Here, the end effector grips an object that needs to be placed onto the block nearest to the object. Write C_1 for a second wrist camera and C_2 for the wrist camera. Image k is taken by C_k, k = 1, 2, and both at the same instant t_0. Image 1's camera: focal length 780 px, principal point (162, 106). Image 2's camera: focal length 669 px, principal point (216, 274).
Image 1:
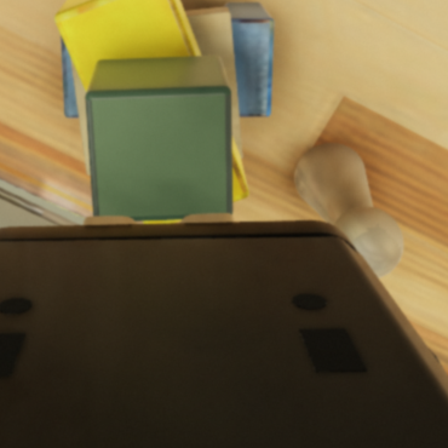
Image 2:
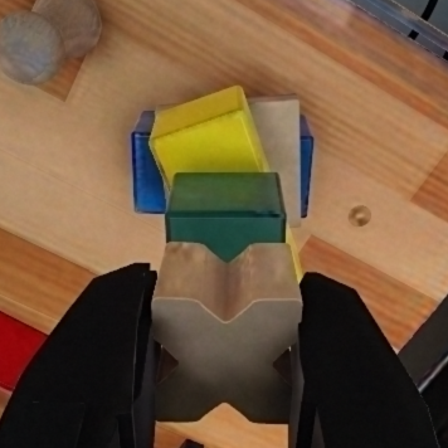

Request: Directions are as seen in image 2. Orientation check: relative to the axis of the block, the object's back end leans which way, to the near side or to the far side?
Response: Near side
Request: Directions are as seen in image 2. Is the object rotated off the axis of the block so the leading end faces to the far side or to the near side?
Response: Far side
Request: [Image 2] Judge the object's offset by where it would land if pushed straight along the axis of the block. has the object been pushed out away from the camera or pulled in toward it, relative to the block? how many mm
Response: pulled in toward the camera, 9.7 mm
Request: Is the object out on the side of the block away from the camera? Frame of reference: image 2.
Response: No
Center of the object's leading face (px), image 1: (160, 277)
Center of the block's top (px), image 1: (160, 158)
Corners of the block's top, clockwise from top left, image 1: (83, 92), (232, 87), (233, 220), (93, 225)
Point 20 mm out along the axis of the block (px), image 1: (160, 197)
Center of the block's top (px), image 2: (225, 266)
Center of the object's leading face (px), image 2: (226, 298)
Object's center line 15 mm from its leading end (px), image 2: (225, 335)
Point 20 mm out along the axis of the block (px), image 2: (225, 308)
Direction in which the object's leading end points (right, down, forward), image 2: [0.02, -0.41, 0.91]
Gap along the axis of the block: 31.8 mm
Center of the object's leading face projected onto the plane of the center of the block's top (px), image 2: (227, 231)
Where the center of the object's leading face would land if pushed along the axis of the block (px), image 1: (160, 201)
